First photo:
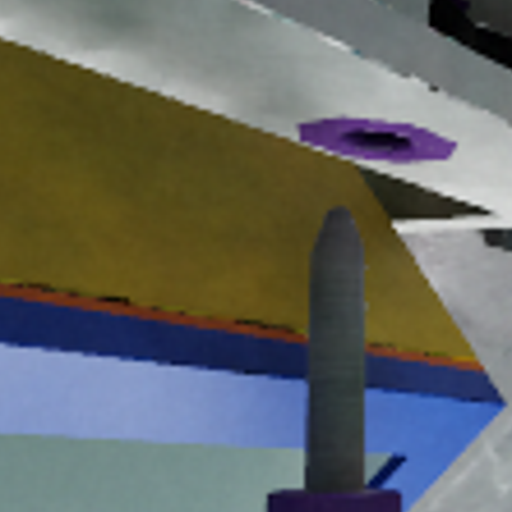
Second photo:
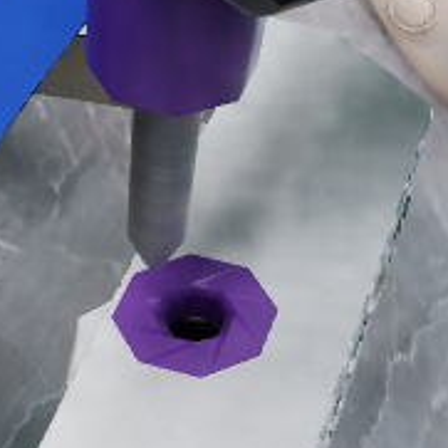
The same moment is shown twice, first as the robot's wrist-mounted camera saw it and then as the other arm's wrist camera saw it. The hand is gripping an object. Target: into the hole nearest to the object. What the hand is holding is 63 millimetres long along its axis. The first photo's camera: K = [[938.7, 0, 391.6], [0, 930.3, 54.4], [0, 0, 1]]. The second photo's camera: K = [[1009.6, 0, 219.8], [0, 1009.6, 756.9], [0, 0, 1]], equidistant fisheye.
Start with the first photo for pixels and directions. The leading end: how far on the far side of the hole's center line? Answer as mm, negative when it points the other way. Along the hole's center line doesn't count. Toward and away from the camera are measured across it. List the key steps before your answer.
The first photo: leading end at (338, 209), hole at (376, 141)
The second photo: leading end at (154, 260), hole at (195, 312)
Let g be the gap along the axis, d the offset away from the first photo's camera, and s the offset to the right in the first photo
s ≈ -3.1 mm
In the first photo it looks 7.8 mm out along the axis: 0.97 g + 0.26 d = 7.8
In the second photo it looks -4.3 mm across the axis (right is positive): -0.9 d + 0.43 s = -4.3
Solving: g = 7.2 mm, d = 3.3 mm
So: 3.3

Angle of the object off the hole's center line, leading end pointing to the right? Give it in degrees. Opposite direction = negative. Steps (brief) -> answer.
Leading end at (338, 209)
20 mm back along its center line: (336, 402)
If it were straight, that would be at (313, 401)
The difference has a component of 22.6 px to the right
At about 9.85 px/mm, that's 22.6 / 9.85 = 2.3 mm
Its tail end leans asin(2.3 / 20) = 7° that way, so its leading end points to the left
So: -7

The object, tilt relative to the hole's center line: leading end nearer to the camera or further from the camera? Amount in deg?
further, 2 degrees
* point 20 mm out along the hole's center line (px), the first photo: (353, 330)
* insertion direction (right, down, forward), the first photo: [0.11, -0.93, 0.35]
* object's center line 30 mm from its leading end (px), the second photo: (173, 48)
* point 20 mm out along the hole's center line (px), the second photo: (196, 182)
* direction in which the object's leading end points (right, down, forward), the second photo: [-0.10, 0.16, 0.98]
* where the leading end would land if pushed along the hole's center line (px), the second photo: (156, 303)
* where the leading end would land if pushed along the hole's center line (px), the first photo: (347, 145)
